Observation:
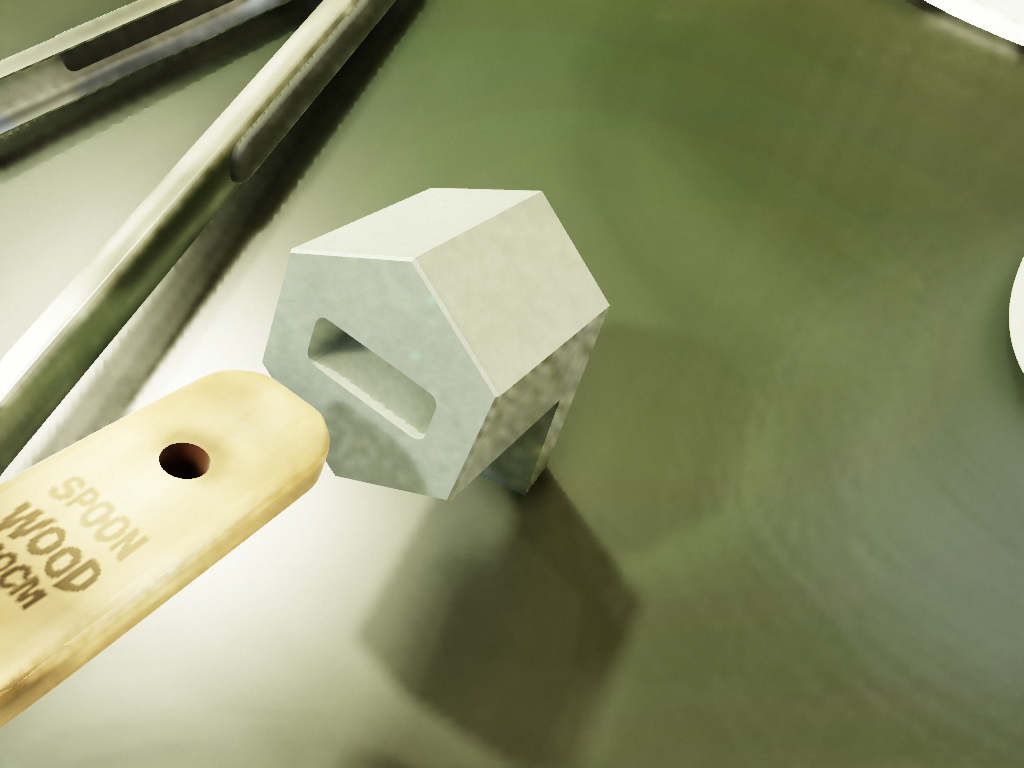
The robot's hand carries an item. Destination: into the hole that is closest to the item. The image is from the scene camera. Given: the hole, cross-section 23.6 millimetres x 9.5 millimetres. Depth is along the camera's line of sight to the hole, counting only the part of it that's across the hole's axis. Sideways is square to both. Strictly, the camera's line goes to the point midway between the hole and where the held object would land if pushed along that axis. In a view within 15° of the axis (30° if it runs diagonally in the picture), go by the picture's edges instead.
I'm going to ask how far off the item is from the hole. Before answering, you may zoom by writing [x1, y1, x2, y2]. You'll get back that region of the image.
[0, 110, 620, 730]
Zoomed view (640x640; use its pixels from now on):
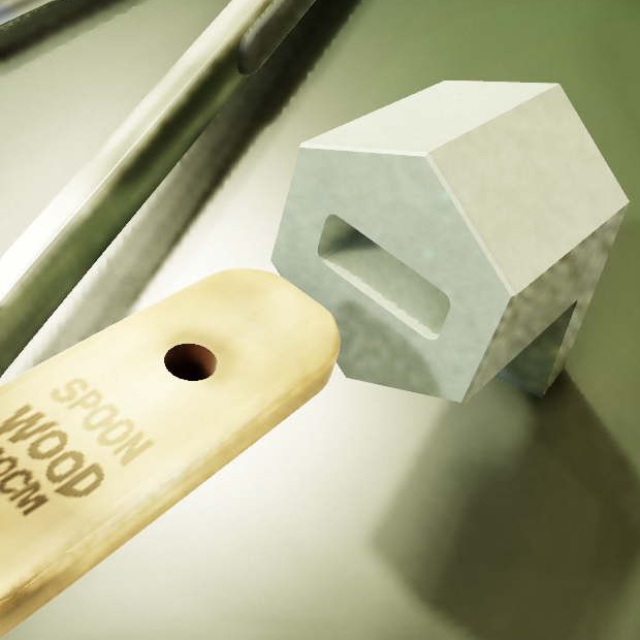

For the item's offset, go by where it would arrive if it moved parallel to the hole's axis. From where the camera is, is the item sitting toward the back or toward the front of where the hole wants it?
back

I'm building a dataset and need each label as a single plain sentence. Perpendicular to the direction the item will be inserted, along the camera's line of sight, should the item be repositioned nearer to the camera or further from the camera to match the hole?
It should be repositioned nearer to the camera.

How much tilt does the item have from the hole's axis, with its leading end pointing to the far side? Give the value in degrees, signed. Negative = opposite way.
0

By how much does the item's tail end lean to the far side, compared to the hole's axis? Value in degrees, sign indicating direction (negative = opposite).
0

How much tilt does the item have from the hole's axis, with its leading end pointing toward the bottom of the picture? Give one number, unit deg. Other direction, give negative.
0

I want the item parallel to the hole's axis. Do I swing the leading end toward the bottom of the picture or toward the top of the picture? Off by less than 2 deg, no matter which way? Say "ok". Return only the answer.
ok
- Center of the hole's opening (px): x=381, y=277
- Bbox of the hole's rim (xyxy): [314, 209, 454, 345]
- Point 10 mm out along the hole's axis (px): x=338, y=305
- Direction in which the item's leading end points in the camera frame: [0.48, -0.41, 0.78]
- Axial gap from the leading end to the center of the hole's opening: 13 mm
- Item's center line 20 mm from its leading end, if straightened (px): x=196, y=376
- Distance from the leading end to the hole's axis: 4 mm
